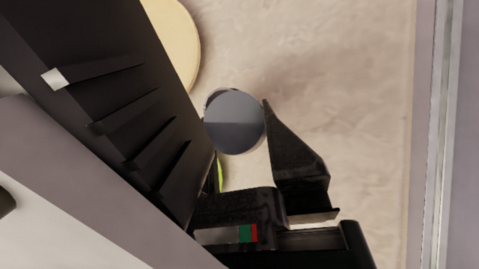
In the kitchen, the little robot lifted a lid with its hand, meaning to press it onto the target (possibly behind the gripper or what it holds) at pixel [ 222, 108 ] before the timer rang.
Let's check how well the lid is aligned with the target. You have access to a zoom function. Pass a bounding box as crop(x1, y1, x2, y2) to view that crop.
crop(180, 60, 320, 200)
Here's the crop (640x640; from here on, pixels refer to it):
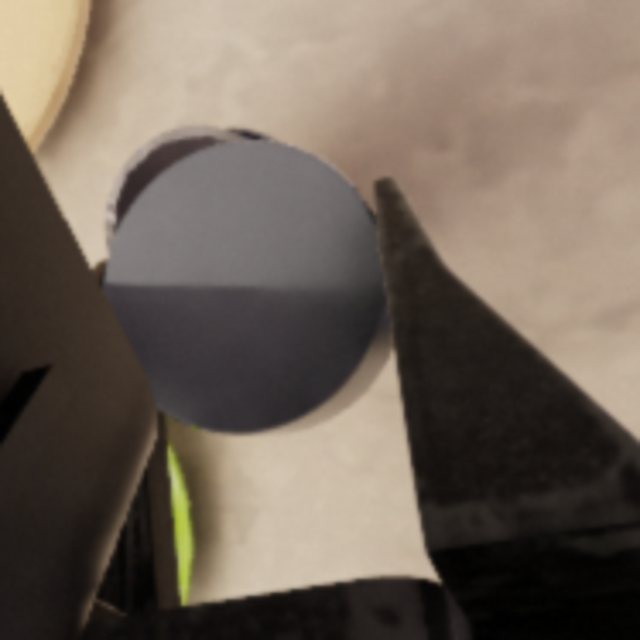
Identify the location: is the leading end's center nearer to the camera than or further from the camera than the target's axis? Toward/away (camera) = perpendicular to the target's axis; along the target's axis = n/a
nearer
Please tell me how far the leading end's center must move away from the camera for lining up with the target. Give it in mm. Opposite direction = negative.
25
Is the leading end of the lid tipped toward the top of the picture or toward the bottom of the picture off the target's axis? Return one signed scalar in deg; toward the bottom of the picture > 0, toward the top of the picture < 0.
5
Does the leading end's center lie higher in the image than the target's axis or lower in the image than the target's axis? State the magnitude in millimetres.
lower, 10 mm
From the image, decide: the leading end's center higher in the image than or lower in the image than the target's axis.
lower
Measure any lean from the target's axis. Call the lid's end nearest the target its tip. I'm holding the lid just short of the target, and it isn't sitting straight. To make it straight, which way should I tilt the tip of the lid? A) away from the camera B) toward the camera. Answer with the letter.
A
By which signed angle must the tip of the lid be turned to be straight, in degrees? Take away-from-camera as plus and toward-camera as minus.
+4°
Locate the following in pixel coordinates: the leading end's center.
(268, 300)
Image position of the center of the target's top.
(192, 221)
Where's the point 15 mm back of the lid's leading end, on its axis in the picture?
(241, 286)
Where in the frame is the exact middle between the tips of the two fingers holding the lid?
(250, 246)
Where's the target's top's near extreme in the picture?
(283, 249)
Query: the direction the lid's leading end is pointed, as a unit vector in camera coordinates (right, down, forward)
[0.30, 0.11, 0.95]
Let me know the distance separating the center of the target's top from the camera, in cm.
16.4 cm
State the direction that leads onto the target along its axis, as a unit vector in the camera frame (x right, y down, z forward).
[0.27, 0.00, 0.96]
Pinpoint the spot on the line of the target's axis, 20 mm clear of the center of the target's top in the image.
(152, 206)
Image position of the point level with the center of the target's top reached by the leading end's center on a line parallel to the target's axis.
(288, 304)
